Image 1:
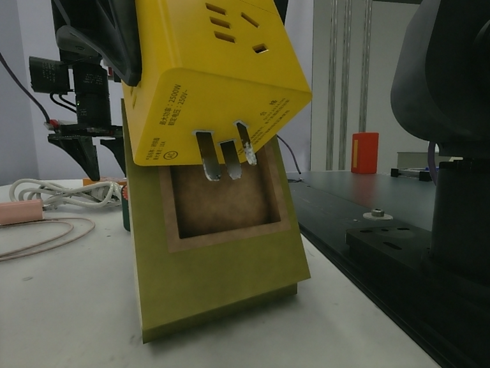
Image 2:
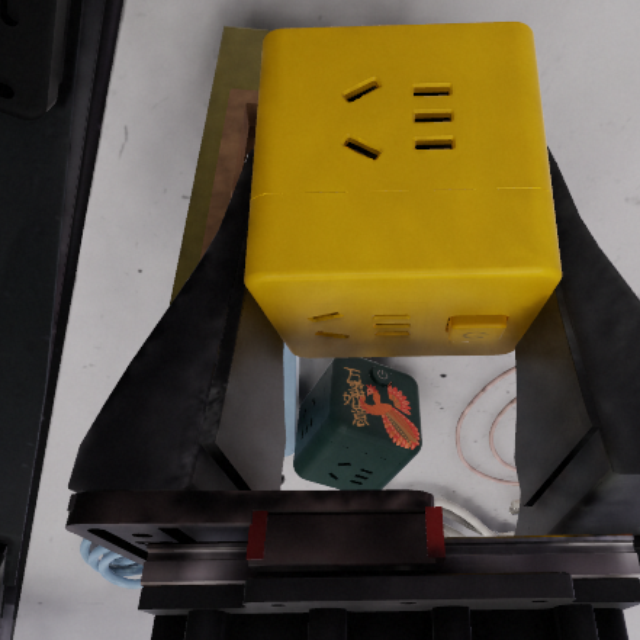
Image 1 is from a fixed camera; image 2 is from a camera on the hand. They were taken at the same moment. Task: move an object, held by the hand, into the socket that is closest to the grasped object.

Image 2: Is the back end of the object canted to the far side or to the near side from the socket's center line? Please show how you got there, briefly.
Leading end at (401, 259)
50 mm back along its center line: (399, 165)
If it were straight, that would be at (429, 147)
The difference has a component of 20.2 px to the near side
At about 3.73 px/mm, that's 20.2 / 3.73 = 5.4 mm
Its back end leans asin(5.4 / 50) = 6° that way, so its leading end points to the far side
Answer: near side

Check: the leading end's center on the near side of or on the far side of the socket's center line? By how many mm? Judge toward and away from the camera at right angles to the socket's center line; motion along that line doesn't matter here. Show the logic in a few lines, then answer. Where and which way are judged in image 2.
Image 2: leading end at (401, 259), socket at (331, 182)
Image 1: leading end at (184, 116), socket at (225, 178)
Let g be the gap along the axis, d the offset away from image 2's camera, and s the offset to the right in image 2
s ≈ 24.0 mm
In image 2 it looks -21.0 mm out along the axis: 0.59 g + 0.8 d - 0.08 s = -21.0
In image 1 it looks 5.7 mm out along the axis: 0.45 g - 0.56 d - 0.7 s = 5.7
Solving: g = 10.6 mm, d = -31.7 mm
Answer: near side, 31.7 mm

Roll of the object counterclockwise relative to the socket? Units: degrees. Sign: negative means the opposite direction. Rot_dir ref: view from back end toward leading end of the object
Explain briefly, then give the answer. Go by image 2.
Across its leading end, its midline runs from (303, 261) to (499, 257)
Matched to the socket, that would run from (303, 258) to (499, 260)
So it's rolled about 2° counterclockwise
Answer: 2

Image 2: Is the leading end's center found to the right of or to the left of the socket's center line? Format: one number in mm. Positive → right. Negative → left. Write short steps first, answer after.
Leading end at (401, 259), socket at (331, 182)
Gap along the axis ≈ 10.9 mm
Pushed straight in, it lands at (396, 276)
Its miss has a component of 76.3 px right
Scale that way ≈ 3.18 px/mm
Offset = 76.3 / 3.18 = 24.0 mm
Answer: 24.0

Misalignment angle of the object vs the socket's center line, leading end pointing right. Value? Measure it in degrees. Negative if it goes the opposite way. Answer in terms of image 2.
7

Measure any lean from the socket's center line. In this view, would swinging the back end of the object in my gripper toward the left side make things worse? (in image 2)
Yes
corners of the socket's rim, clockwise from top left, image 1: (164, 130), (260, 131), (281, 221), (179, 239)
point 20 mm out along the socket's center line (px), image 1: (238, 166)
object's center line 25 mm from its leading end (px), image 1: (200, 84)
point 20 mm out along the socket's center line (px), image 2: (332, 141)
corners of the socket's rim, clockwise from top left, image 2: (245, 102), (425, 117), (426, 270), (221, 257)
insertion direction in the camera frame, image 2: [-0.09, 0.44, 0.89]
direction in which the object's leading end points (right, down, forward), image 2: [0.03, 0.35, 0.94]
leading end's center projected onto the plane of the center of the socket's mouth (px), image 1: (180, 126)

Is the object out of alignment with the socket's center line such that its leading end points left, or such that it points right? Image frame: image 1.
left

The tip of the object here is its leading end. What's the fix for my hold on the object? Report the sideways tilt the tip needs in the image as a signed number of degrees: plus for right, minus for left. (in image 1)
6°
